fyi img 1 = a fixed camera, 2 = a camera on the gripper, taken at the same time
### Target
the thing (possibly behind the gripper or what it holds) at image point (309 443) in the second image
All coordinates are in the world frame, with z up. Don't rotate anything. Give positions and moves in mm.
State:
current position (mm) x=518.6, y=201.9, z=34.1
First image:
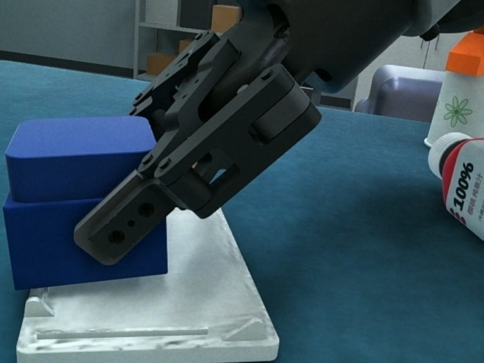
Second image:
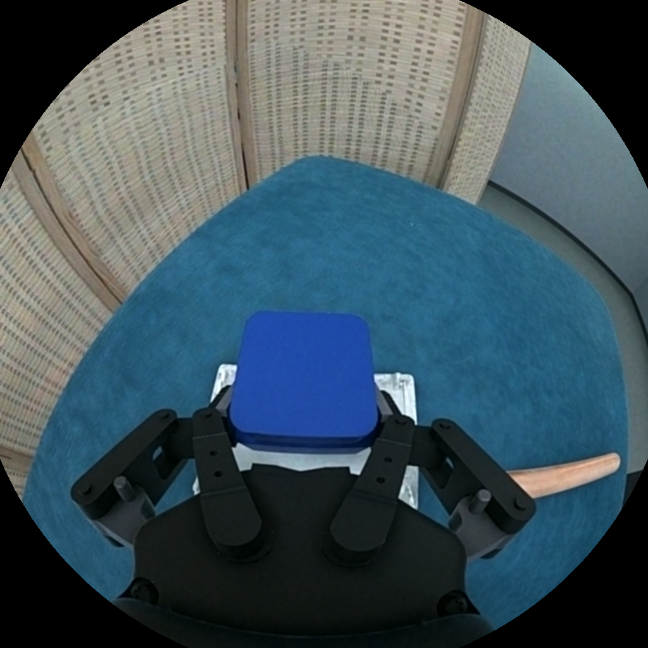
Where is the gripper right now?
x=518.6, y=201.9, z=34.1
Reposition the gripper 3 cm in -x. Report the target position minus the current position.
x=-30.0, y=0.0, z=0.0
